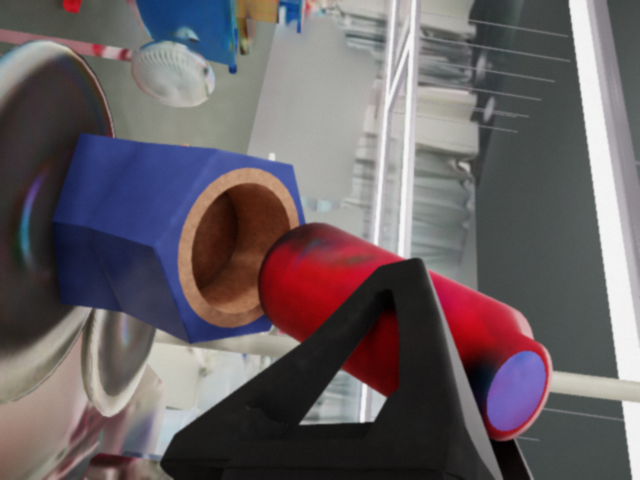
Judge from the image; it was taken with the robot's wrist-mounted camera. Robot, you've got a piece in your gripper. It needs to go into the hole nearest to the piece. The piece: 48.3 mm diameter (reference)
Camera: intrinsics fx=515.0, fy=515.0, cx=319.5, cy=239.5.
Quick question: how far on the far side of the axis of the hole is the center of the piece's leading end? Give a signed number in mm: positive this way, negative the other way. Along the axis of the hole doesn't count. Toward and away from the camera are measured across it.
28.4
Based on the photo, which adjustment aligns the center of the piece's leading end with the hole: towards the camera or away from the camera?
Towards
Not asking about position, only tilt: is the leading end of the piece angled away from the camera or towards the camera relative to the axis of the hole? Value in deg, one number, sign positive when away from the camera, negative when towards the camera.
20
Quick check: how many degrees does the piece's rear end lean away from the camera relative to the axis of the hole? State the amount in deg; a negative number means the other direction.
-20
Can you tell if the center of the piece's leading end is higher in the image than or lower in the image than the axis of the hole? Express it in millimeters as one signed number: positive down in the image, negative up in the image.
4.7
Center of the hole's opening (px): (245, 248)
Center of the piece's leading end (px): (307, 277)
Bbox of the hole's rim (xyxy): [191, 182, 290, 313]
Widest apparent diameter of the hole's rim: 132 px
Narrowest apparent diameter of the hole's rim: 96 px
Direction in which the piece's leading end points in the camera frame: [-0.49, -0.19, 0.85]
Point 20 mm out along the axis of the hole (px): (283, 258)
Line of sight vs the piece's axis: 32°
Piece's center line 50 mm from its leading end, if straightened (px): (412, 306)
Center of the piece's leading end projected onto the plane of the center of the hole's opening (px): (288, 272)
